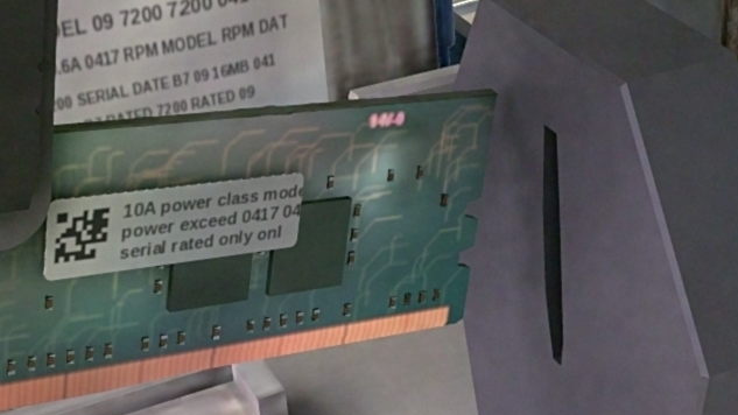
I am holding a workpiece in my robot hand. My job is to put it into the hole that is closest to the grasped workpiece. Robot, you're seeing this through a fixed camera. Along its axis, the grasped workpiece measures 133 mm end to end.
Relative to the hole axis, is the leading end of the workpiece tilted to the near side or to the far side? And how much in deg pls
11.5 degrees to the far side
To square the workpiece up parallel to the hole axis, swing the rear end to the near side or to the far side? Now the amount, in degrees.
11.5 degrees to the far side
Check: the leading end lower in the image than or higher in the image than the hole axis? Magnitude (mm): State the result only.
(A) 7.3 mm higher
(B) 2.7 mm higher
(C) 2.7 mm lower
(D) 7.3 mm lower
A
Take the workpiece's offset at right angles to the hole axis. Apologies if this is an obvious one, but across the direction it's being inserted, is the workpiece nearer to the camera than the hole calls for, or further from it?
further
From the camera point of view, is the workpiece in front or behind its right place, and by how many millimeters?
Behind, 8.0 mm
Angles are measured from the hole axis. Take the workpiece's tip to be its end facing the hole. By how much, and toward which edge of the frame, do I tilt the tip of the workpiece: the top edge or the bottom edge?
7.0° toward the top edge
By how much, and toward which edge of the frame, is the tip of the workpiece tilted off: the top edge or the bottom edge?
7.0° toward the bottom edge
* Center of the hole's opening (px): [552, 248]
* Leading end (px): [477, 208]
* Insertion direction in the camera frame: [0.86, -0.24, 0.46]
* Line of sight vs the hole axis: 65.3 degrees
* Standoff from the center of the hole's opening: 4.4 mm
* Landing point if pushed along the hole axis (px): [508, 198]
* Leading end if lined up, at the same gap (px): [519, 258]
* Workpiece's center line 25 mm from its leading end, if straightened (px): [284, 264]
